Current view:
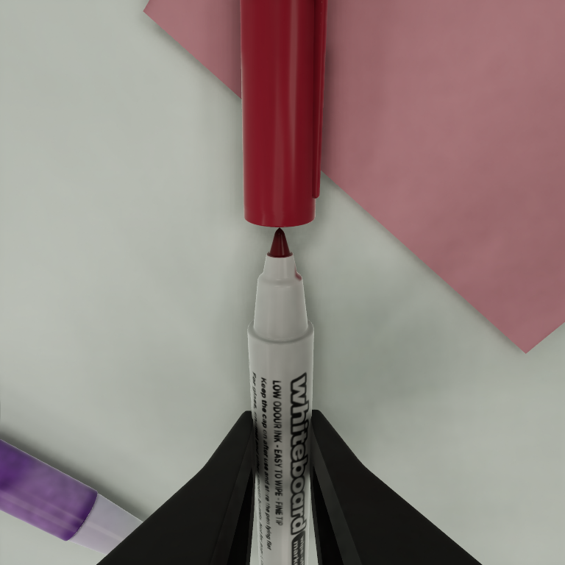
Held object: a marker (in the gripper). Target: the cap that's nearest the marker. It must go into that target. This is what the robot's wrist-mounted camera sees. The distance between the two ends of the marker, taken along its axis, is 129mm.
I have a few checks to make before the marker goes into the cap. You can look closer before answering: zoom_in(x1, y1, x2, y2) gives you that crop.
zoom_in(210, 200, 360, 350)
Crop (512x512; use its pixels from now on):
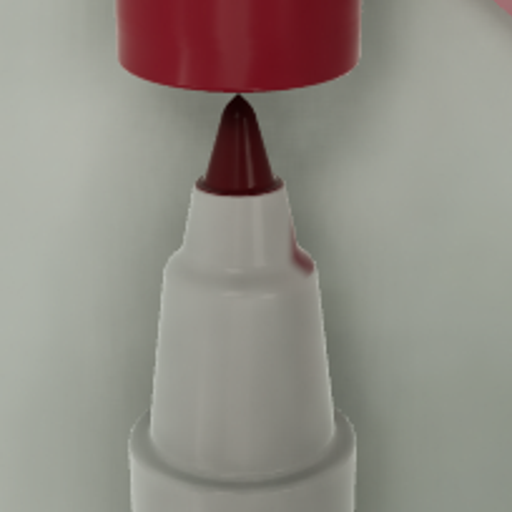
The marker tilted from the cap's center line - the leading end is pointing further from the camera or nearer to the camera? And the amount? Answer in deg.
2° further
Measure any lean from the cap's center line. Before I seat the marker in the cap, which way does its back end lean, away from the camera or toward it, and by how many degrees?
Toward the camera, by 2 degrees.
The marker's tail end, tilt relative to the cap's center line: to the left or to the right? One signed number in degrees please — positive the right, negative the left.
+1
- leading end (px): [238, 92]
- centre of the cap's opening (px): [238, 59]
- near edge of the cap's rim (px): [238, 89]
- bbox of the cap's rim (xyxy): [131, 33, 344, 89]
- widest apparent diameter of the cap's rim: 213 px
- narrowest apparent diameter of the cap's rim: 56 px
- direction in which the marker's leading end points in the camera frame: [-0.01, -0.93, -0.38]
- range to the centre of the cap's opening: 8.6 cm
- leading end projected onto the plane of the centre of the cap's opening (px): [238, 59]
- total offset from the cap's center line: 0.0 mm
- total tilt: 3°
